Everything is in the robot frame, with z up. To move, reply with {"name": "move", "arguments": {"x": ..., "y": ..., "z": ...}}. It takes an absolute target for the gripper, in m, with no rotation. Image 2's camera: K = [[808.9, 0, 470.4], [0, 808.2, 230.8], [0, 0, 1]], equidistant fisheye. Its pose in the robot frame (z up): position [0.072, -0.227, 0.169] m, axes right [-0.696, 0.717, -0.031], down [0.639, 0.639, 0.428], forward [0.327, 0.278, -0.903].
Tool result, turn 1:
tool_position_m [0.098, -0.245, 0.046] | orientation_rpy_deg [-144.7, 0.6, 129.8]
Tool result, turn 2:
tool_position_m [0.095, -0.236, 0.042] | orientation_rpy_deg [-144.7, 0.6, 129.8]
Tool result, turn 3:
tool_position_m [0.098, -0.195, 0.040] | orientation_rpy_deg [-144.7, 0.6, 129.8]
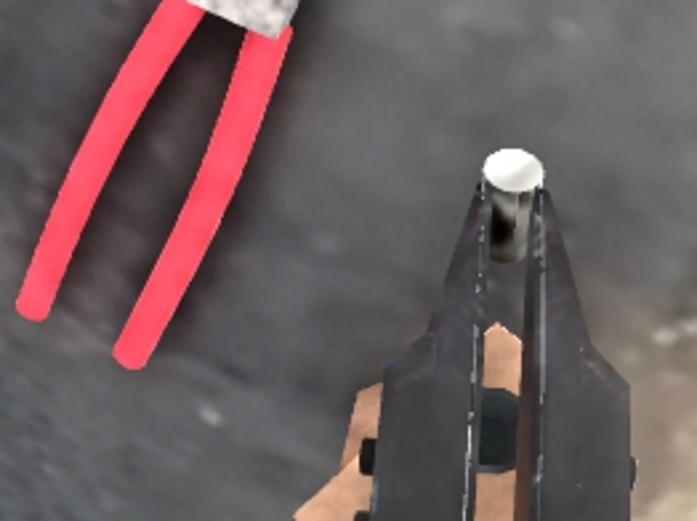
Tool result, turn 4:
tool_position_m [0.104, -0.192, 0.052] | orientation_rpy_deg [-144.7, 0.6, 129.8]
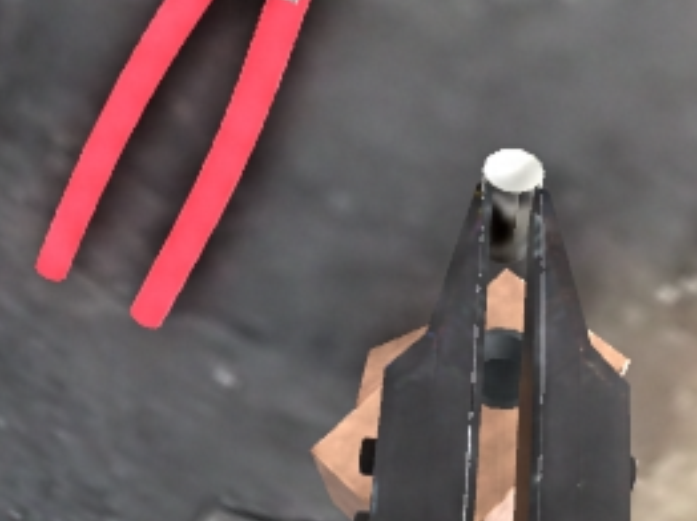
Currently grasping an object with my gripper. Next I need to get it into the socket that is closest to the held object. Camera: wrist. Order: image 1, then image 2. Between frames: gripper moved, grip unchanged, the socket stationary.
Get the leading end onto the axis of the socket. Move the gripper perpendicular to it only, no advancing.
{"name": "move", "arguments": {"x": 0.105, "y": -0.188, "z": 0.058}}

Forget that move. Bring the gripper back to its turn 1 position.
{"name": "move", "arguments": {"x": 0.098, "y": -0.245, "z": 0.046}}
